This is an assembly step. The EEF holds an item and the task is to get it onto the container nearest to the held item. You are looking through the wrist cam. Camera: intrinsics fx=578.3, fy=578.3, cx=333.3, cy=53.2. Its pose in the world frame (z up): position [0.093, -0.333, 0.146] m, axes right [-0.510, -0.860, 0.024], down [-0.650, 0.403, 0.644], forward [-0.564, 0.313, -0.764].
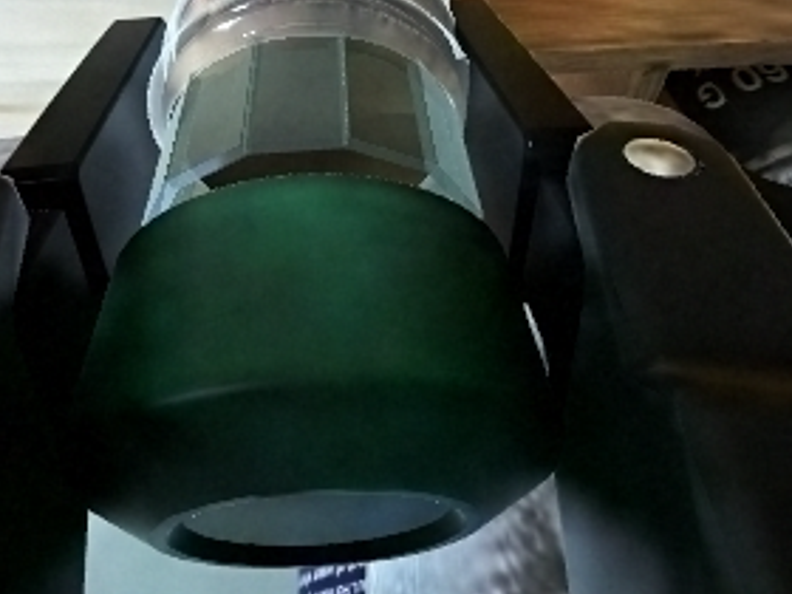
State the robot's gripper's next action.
Shift the item 4 mm nearer to the camera. Then guide it straight on.
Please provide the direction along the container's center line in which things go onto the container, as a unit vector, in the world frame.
[0.00, 0.00, -1.00]
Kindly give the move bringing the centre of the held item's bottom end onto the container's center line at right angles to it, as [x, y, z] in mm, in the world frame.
[3.1, -2.1, 0.0]
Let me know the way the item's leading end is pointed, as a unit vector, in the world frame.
[0.01, 0.02, -1.00]
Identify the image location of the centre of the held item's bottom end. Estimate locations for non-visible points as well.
(313, 293)
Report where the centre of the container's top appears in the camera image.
(314, 249)
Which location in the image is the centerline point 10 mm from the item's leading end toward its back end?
(315, 399)
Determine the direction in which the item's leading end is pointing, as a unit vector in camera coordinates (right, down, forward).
[-0.05, -0.64, 0.76]
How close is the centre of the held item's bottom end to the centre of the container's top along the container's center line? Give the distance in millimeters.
3 mm
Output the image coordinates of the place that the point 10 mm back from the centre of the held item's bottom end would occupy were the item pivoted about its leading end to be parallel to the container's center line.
(312, 399)
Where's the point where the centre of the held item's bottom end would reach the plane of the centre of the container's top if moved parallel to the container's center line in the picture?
(313, 268)
